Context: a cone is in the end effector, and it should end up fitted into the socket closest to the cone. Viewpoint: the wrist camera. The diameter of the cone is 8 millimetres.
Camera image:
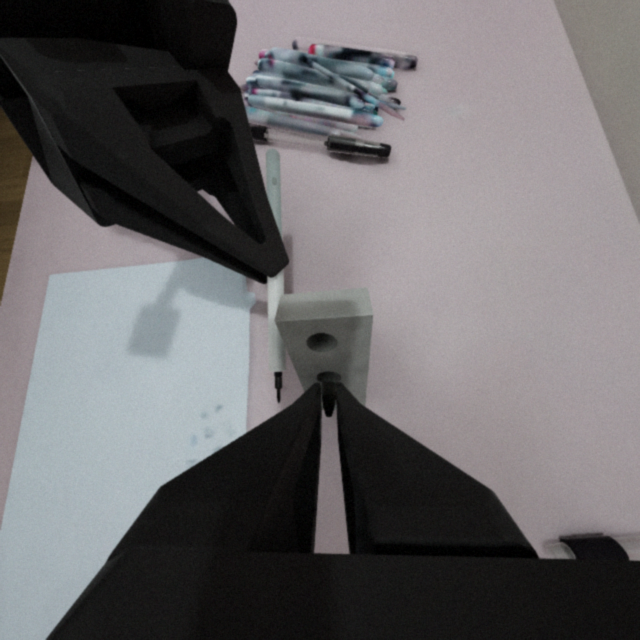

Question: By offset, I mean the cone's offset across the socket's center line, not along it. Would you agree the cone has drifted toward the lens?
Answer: No
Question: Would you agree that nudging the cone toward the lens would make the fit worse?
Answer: No
